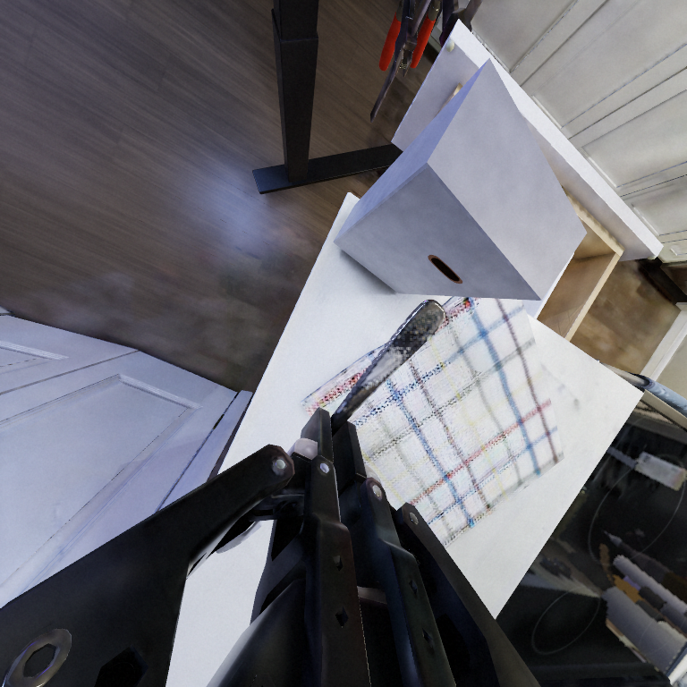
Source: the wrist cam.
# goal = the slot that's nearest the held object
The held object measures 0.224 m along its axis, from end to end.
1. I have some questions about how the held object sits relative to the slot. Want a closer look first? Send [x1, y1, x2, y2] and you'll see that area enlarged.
[280, 180, 530, 430]
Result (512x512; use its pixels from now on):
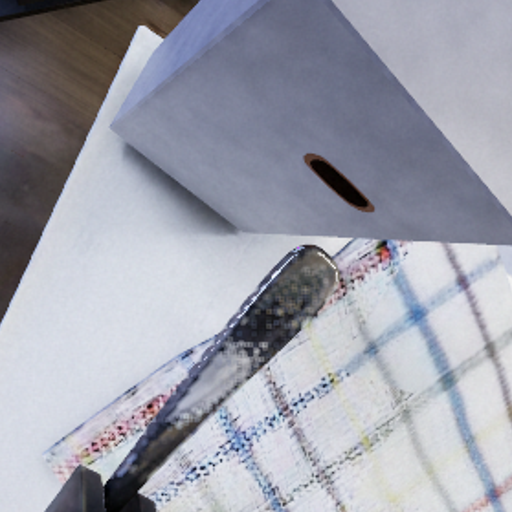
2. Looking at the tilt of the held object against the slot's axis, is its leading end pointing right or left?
Right
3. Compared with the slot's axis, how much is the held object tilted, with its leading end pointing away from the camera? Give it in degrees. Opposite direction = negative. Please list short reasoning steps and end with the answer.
If it were straight, the held object would be seen about 73° from end-on
It's seen about 77° from end-on
Its rear end leans 77 - 73 = 4° farther from the camera, so its leading end points closer to the camera
So: -4
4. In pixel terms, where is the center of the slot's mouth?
(339, 184)
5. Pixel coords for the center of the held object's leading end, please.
(328, 254)
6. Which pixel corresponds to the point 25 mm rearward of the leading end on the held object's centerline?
(262, 328)
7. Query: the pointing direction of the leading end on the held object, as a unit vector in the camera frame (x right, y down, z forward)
[0.63, -0.76, -0.18]
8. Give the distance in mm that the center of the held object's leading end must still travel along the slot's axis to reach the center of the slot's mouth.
17.0 mm
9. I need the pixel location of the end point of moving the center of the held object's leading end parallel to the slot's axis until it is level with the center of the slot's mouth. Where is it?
(365, 197)
